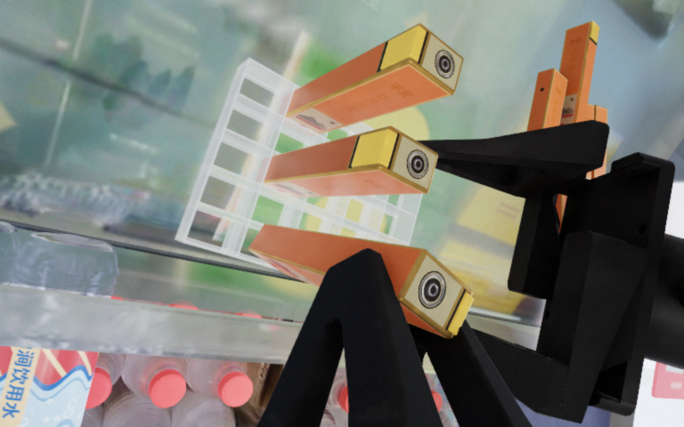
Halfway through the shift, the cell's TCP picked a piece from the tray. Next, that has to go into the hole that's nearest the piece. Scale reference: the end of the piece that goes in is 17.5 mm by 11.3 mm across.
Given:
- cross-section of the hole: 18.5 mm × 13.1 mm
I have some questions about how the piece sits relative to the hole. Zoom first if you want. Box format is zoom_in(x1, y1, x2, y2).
zoom_in(200, 170, 350, 320)
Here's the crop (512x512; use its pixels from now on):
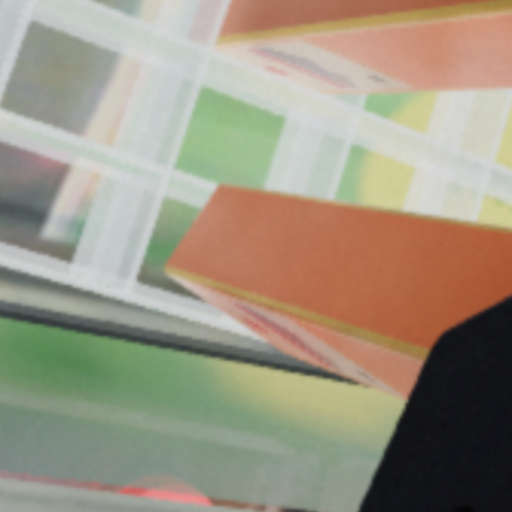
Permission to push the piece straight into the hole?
No. Twist the piece 16° counterclockwise, as seen from its rear end. Then push it straight in.
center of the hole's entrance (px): (228, 259)
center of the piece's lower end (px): (253, 268)
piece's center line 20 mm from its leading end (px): (337, 292)
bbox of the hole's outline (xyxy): [131, 177, 318, 338]
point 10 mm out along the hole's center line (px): (266, 268)
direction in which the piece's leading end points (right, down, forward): [-0.53, -0.04, 0.84]
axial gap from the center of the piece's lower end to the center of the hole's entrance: 7 mm
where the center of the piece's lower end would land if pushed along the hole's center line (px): (229, 262)
